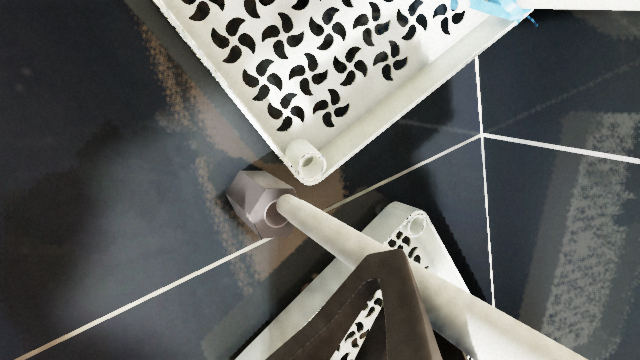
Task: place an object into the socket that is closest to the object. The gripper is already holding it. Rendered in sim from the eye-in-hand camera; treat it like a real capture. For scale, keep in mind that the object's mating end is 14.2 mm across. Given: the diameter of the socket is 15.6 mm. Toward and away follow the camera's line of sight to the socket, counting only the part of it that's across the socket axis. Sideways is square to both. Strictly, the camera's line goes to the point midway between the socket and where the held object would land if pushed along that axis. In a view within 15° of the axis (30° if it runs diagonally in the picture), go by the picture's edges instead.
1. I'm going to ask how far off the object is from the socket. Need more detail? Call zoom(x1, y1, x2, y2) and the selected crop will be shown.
zoom(250, 170, 350, 270)
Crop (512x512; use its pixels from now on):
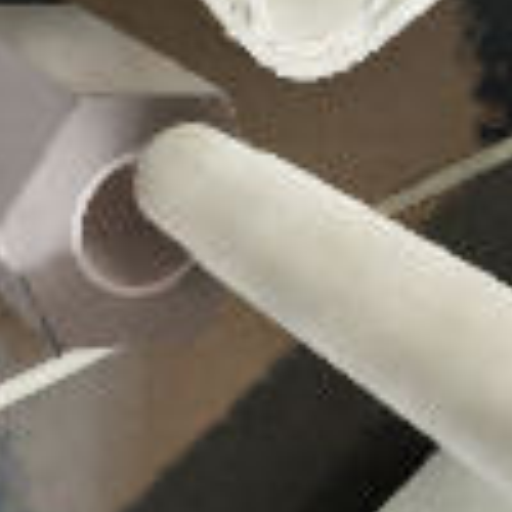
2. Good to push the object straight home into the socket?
Not yet. Tilt the object's back end 4° away from the viewer, pivoting on its leading end. Shift the object 7.1 mm toward the bottom of the picture. Then push it straight in.
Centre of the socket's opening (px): (143, 222)
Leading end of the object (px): (183, 175)
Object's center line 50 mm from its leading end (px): (386, 306)
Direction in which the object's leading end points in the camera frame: [-0.45, -0.19, 0.87]
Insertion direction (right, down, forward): [-0.49, -0.24, 0.84]
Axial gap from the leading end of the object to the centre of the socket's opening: 0.8 mm
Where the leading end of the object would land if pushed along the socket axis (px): (181, 173)
